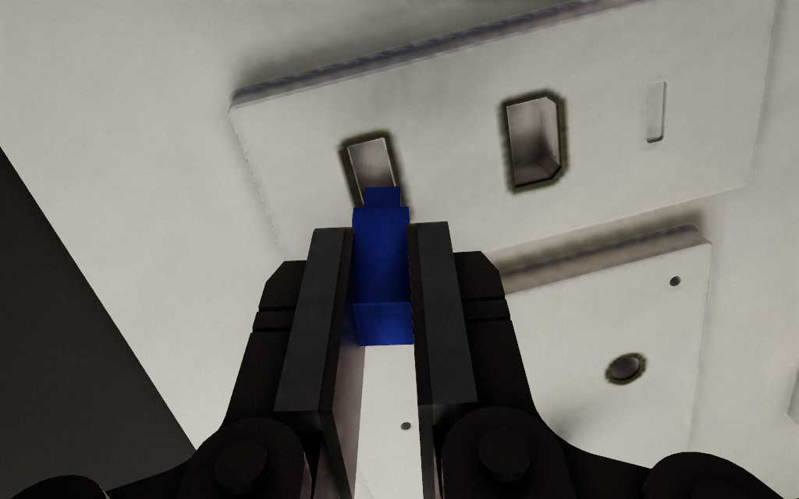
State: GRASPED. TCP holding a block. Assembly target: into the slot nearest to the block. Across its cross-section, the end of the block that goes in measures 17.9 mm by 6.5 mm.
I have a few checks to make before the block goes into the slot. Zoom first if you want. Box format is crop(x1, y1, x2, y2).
crop(230, 50, 560, 380)
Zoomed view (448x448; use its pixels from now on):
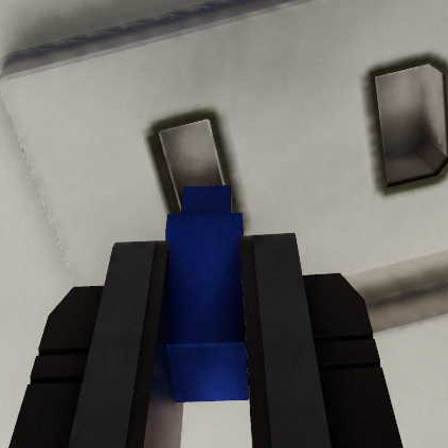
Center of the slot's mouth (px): (198, 181)
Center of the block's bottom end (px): (211, 239)
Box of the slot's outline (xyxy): [158, 119, 235, 238]
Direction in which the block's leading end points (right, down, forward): [-0.01, -0.62, 0.79]
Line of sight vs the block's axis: 36 degrees
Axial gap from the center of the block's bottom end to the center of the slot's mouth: 20 mm
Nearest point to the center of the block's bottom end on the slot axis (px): (213, 239)
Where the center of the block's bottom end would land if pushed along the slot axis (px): (197, 181)
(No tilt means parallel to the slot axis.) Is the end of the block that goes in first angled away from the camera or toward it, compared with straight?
toward
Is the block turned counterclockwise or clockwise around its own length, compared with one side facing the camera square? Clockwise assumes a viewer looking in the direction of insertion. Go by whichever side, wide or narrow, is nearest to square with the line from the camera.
Counterclockwise
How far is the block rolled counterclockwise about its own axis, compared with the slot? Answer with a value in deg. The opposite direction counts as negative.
-8
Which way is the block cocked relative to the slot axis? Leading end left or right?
Right
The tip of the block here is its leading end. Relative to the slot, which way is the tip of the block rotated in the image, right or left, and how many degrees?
Right, 9 degrees
